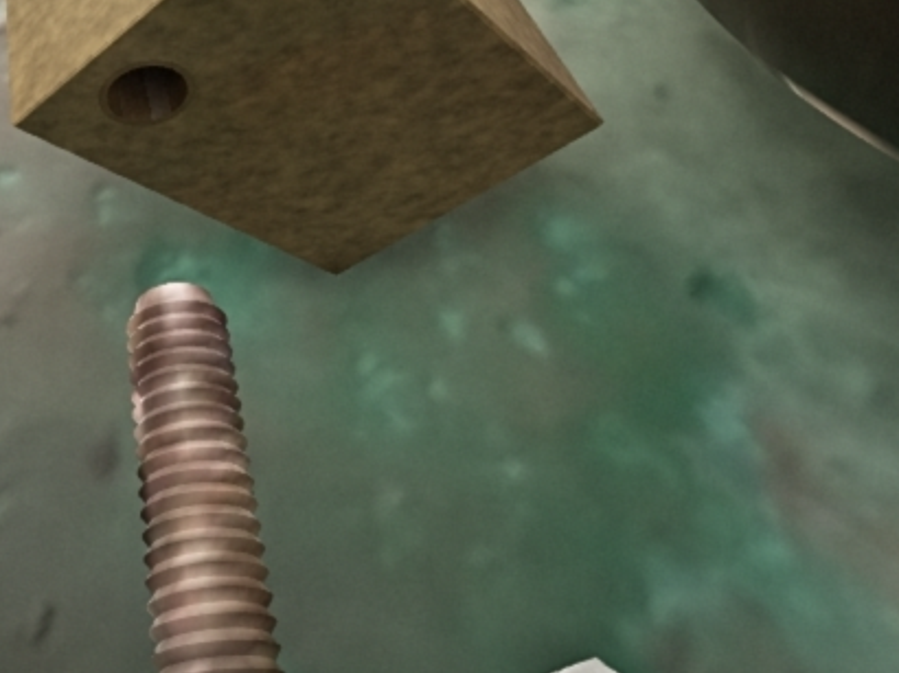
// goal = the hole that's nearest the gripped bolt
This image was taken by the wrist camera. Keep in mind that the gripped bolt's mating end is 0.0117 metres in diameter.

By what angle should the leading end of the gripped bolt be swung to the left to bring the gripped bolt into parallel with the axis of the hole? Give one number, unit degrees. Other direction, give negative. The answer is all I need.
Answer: 3
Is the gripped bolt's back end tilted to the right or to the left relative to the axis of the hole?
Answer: left
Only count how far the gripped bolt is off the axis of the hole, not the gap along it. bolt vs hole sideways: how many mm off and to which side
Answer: 1.7 mm, left
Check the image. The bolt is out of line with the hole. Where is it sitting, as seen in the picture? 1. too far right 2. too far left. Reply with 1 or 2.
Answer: 2
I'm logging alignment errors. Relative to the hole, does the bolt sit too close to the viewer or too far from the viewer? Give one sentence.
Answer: It sits too close to the viewer.
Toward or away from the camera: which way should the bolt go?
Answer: Away from the camera
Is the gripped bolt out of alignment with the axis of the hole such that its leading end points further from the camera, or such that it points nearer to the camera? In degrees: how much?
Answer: further, 1°
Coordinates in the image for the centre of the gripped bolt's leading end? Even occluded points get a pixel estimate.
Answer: [174, 302]
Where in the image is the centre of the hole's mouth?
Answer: [147, 94]
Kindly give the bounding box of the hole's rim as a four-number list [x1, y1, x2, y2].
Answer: [106, 65, 188, 121]
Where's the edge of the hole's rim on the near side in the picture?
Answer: [142, 66]
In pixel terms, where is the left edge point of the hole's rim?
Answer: [106, 102]
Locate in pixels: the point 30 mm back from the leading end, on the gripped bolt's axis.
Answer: [209, 601]
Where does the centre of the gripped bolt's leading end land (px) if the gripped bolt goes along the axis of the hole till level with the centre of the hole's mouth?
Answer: [132, 80]
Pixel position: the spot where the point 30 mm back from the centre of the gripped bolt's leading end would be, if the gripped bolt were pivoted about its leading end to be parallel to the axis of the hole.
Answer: [229, 599]
